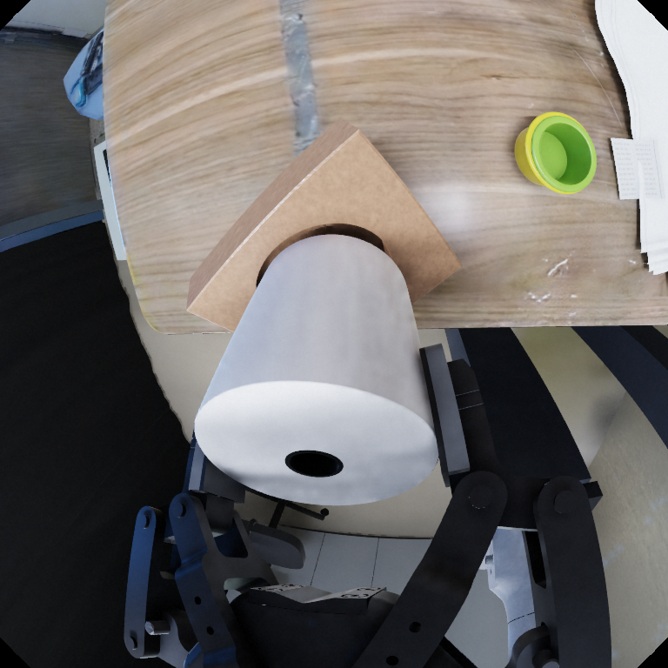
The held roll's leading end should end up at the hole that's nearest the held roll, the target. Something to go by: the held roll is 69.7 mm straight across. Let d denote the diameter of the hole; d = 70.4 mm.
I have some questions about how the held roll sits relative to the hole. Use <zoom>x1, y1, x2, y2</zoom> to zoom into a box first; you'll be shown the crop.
<zoom>190, 170, 570, 550</zoom>
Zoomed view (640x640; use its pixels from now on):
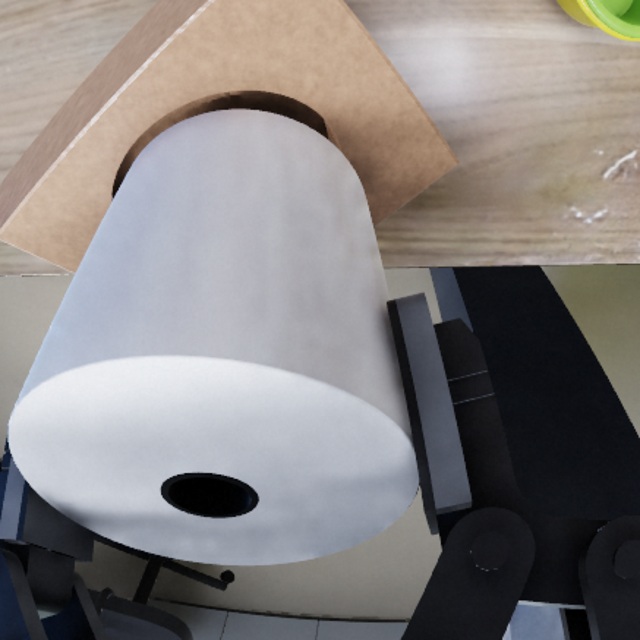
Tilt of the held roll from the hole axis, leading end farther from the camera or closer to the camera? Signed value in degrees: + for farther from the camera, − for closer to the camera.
16
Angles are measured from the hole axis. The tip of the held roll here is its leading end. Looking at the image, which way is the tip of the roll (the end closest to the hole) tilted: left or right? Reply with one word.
right
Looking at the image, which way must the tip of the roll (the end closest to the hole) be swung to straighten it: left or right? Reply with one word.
left
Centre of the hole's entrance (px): [231, 195]
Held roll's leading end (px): [242, 227]
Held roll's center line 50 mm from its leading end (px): [225, 362]
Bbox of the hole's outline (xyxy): [111, 90, 343, 275]
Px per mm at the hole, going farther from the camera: 2.5
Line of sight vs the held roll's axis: 34 degrees
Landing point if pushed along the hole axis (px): [231, 196]
